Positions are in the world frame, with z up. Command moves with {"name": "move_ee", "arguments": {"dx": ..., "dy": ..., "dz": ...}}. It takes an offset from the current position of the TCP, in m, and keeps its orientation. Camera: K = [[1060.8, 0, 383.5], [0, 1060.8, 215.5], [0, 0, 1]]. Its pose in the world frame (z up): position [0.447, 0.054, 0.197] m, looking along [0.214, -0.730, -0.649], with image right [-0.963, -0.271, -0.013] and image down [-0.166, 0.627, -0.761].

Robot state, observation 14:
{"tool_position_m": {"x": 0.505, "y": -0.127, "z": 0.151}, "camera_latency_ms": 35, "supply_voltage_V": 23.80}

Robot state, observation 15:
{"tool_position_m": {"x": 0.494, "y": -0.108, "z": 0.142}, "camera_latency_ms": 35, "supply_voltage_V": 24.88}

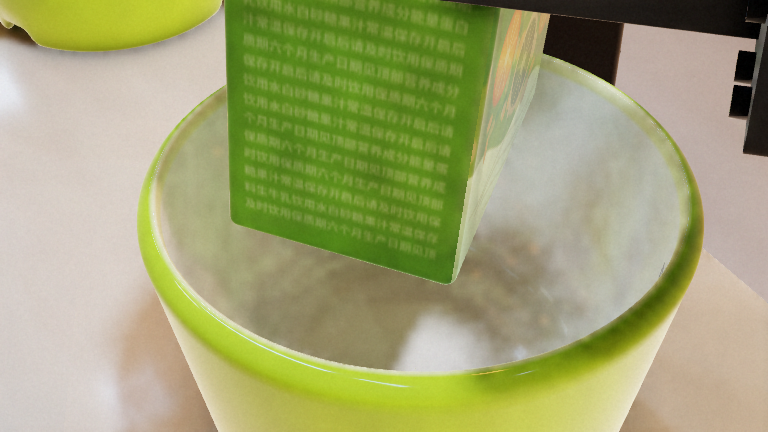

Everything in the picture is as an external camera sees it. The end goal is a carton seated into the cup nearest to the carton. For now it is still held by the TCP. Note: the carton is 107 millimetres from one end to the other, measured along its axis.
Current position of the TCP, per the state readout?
{"x": 0.494, "y": -0.108, "z": 0.142}
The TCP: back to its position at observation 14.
{"name": "move_ee", "arguments": {"dx": 0.011, "dy": -0.019, "dz": 0.009}}
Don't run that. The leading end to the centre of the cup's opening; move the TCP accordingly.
{"name": "move_ee", "arguments": {"dx": -0.005, "dy": -0.001, "dz": -0.004}}
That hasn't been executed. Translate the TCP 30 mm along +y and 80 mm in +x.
{"name": "move_ee", "arguments": {"dx": 0.080, "dy": 0.030, "dz": 0.000}}
